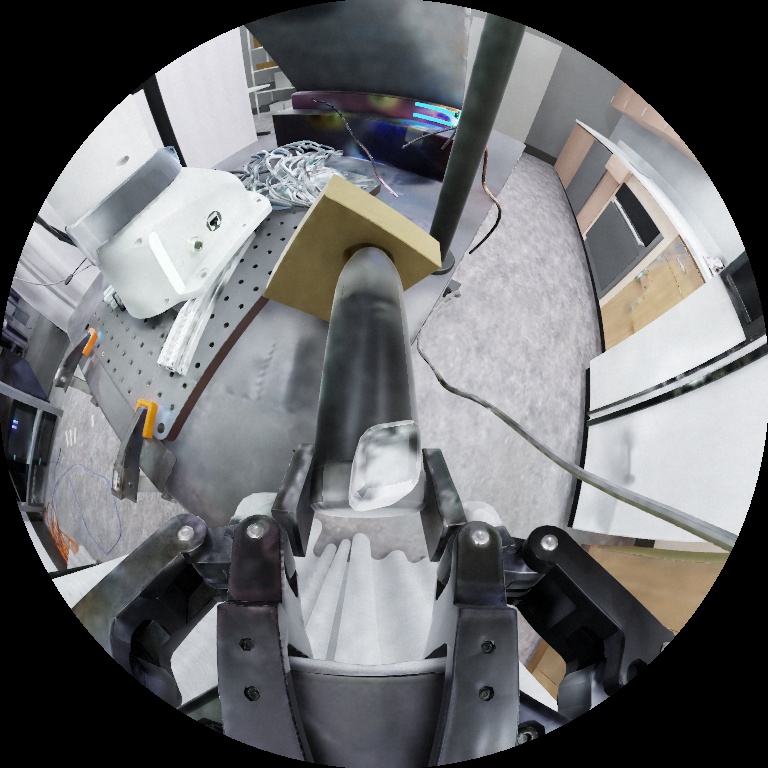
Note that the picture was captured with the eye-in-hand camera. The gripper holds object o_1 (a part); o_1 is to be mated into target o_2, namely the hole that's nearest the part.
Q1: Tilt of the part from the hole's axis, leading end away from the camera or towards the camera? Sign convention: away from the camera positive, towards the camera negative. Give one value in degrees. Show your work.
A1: Leading end at (369, 262)
50 mm back along its center line: (369, 309)
If it were straight, that would be at (361, 323)
The difference has a component of 12.5 px towards the camera
At about 0.99 px/mm, that's 12.5 / 0.99 = 12.6 mm
Its tail end leans asin(12.6 / 50) = 15° that way, so its leading end points away from the camera
Answer: 15
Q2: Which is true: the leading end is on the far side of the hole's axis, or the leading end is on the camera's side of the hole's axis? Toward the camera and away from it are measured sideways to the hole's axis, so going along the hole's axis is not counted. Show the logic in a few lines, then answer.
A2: Leading end at (369, 262), hole at (367, 263)
Gap along the axis ≈ 3.1 mm
Pushed straight in, it lands at (370, 259)
Its miss has a component of 4.4 px towards the camera
Scale that way ≈ 1.01 px/mm
Offset = 4.4 / 1.01 = 4.4 mm
Answer: camera's side
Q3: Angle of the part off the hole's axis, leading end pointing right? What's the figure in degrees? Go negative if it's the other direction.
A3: -3
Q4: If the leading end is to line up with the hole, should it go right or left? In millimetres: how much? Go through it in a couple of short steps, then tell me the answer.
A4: Leading end at (369, 262), hole at (367, 263)
Gap along the axis ≈ 3.1 mm
Pushed straight in, it lands at (370, 259)
Its miss has a component of 2.3 px right
Scale that way ≈ 1.46 px/mm
Offset = 2.3 / 1.46 = 1.6 mm
Answer: left, 1.6 mm
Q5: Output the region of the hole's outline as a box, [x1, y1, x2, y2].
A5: [340, 242, 394, 280]
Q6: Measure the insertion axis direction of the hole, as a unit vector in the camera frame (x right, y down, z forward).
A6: [0.06, -0.94, 0.33]
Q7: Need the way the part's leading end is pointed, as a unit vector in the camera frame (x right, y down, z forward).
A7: [-0.03, -0.83, 0.55]
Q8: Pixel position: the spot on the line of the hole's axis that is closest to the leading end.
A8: (366, 266)
